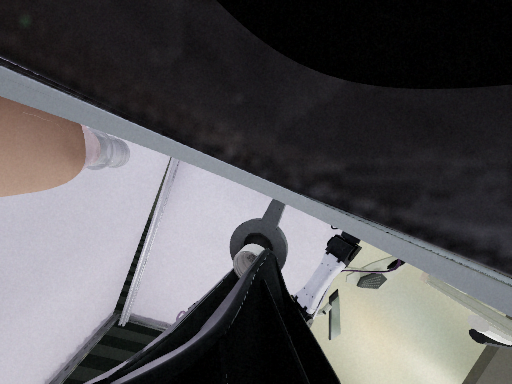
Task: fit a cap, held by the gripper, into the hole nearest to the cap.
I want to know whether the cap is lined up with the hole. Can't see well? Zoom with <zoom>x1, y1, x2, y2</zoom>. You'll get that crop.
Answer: <zoom>210, 200, 310, 300</zoom>
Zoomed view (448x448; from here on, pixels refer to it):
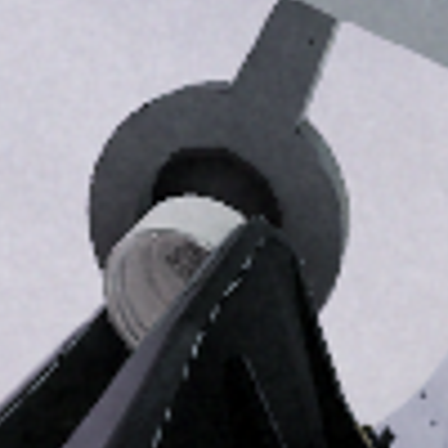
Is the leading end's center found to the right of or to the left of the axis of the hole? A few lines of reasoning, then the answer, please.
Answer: Leading end at (204, 262), hole at (207, 223)
Gap along the axis ≈ 8.6 mm
Pushed straight in, it lands at (216, 246)
Its miss has a component of 9.5 px to the right
Scale that way ≈ 4.58 px/mm
Offset = 9.5 / 4.58 = 2.1 mm
Answer: Right
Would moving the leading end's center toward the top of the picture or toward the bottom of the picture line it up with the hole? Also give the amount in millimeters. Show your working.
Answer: Leading end at (204, 262), hole at (207, 223)
Gap along the axis ≈ 8.6 mm
Pushed straight in, it lands at (216, 246)
Its miss has a component of 22.4 px toward the bottom of the picture
Scale that way ≈ 4.82 px/mm
Offset = 22.4 / 4.82 = 4.6 mm
Answer: Up, 4.6 mm
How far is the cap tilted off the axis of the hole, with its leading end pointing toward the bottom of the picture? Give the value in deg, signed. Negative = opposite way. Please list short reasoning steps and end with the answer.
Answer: Leading end at (204, 262)
10 mm back along its center line: (185, 292)
If it were straight, that would be at (187, 282)
The difference has a component of 11.4 px toward the bottom of the picture
At about 5.5 px/mm, that's 11.4 / 5.5 = 2.1 mm
Its back end leans asin(2.1 / 10) = 12° that way, so its leading end points toward the top of the picture
Answer: -12
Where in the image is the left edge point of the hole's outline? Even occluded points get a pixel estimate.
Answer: (136, 215)
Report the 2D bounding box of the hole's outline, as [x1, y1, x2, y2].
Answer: [136, 145, 282, 301]
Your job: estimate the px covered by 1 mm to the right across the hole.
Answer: 4.6
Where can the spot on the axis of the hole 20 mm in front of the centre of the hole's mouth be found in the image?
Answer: (174, 258)
